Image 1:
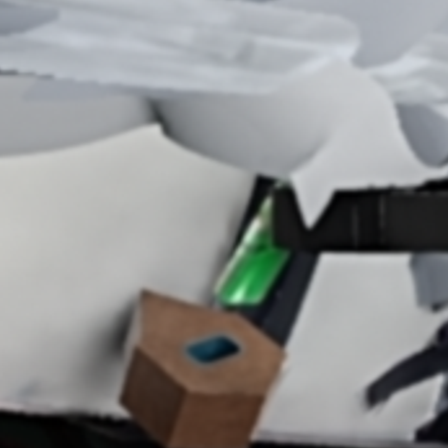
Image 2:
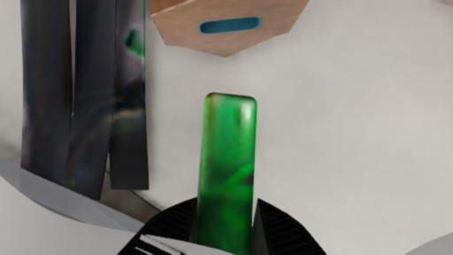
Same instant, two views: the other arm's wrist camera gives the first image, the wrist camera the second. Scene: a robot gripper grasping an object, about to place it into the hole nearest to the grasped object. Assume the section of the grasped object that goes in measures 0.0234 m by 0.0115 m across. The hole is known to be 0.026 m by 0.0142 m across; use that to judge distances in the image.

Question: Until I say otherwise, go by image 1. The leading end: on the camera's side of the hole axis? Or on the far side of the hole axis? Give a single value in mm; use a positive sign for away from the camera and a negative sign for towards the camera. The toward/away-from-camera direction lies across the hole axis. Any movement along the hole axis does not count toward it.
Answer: 2.5
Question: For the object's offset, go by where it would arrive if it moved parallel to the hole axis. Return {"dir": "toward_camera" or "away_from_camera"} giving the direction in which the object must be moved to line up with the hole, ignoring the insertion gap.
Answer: {"dir": "toward_camera"}
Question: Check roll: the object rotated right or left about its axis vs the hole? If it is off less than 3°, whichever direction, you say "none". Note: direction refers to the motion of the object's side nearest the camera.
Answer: left
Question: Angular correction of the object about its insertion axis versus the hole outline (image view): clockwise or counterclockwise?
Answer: counterclockwise
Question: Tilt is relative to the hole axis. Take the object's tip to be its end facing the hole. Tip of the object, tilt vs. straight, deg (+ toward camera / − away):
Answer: 6°
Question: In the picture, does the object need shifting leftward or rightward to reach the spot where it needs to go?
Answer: It needs shifting leftward.
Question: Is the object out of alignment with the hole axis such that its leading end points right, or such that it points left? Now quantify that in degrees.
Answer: left, 11°
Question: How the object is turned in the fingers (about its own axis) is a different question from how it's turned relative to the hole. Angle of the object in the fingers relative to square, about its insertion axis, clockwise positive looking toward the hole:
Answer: +7°
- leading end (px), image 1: (234, 299)
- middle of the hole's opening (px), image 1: (213, 349)
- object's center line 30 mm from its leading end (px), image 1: (264, 250)
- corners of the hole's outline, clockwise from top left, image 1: (181, 347), (224, 333), (244, 350), (202, 365)
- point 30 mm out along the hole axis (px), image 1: (229, 302)
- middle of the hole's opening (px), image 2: (229, 25)
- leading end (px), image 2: (231, 95)
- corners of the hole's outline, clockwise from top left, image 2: (199, 22), (261, 16), (256, 28), (201, 34)
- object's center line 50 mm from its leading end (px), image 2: (222, 213)
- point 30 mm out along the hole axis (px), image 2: (237, 92)
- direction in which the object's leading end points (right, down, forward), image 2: [0.07, -0.99, 0.14]
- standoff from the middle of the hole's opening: 30.7 mm
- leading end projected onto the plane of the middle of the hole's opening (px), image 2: (222, 26)
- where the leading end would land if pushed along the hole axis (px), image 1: (218, 347)
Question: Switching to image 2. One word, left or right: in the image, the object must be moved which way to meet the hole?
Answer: right
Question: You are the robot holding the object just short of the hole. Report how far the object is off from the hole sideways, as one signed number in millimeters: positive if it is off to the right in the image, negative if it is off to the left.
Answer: -3.1 mm
